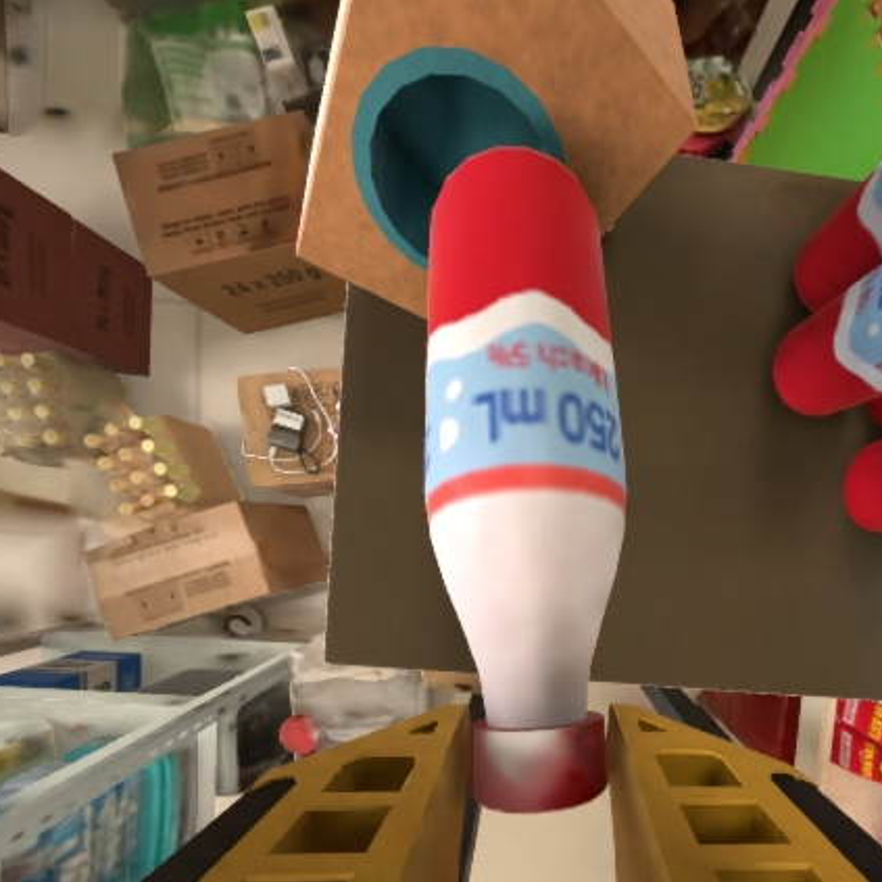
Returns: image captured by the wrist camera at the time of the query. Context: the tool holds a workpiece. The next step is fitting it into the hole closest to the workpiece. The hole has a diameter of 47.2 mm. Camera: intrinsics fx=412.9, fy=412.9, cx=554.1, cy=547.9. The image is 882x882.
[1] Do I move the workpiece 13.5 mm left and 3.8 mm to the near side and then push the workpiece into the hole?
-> Yes. It's already straight, so go ahead.

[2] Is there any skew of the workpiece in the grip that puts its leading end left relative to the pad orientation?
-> yes
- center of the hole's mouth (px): (465, 194)
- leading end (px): (515, 235)
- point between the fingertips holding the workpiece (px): (539, 717)
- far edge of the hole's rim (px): (470, 274)
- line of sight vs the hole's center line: 34 degrees

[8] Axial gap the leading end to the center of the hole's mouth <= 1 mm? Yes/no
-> no
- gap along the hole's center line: 7.8 mm
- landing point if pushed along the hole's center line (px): (515, 214)
